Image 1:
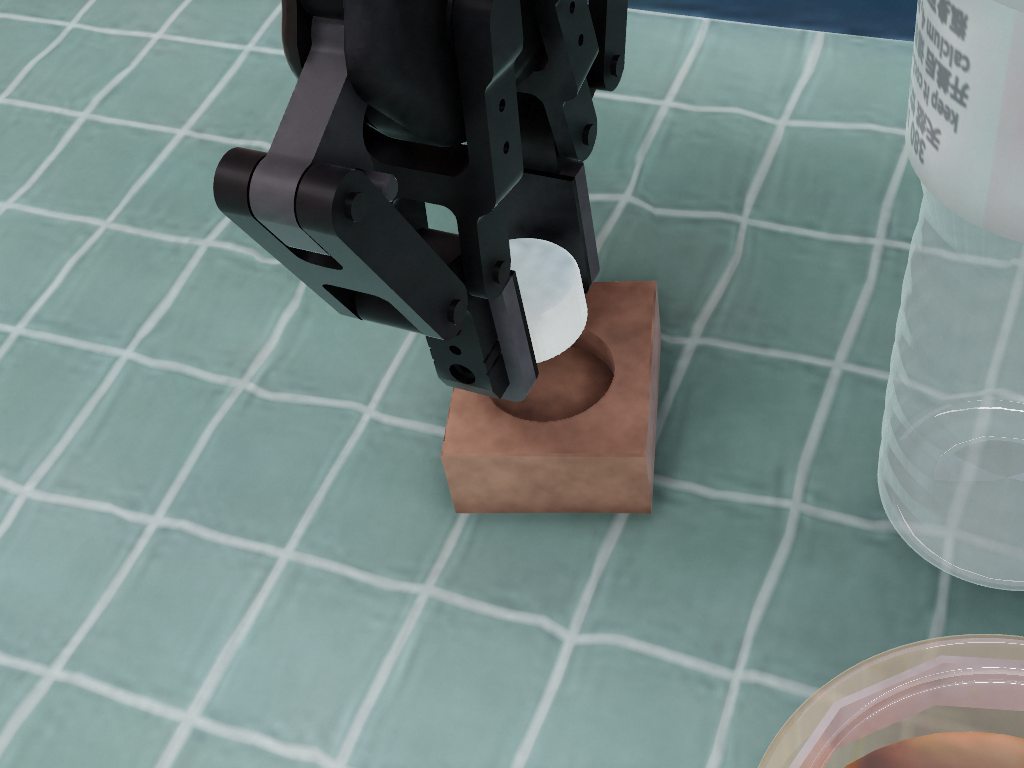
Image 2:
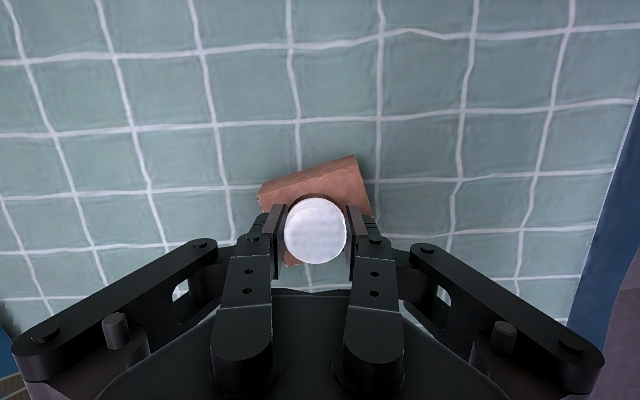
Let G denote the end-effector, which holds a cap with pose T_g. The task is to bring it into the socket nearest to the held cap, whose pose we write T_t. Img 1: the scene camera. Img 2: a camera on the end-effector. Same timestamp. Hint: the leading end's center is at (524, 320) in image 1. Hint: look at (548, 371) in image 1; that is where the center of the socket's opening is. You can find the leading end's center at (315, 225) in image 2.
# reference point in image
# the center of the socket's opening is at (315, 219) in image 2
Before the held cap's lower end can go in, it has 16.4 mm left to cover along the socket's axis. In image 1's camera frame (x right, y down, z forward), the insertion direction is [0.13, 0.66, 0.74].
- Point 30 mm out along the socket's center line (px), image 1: (534, 284)
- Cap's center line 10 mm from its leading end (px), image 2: (315, 233)
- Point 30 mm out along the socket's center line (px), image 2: (314, 246)
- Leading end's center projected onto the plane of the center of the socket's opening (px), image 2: (315, 212)
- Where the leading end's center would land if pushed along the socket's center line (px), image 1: (532, 366)

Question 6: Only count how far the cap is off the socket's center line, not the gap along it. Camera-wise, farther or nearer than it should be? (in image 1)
Farther

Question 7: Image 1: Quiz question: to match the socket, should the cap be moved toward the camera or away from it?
Toward it

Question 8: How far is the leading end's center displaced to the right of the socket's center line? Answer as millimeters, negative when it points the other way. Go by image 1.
-4

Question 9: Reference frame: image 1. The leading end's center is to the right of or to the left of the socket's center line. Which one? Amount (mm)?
Left, 4 mm

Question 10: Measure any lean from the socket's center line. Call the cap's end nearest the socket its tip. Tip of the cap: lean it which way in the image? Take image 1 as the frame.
Left

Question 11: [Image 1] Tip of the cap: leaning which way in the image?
Right
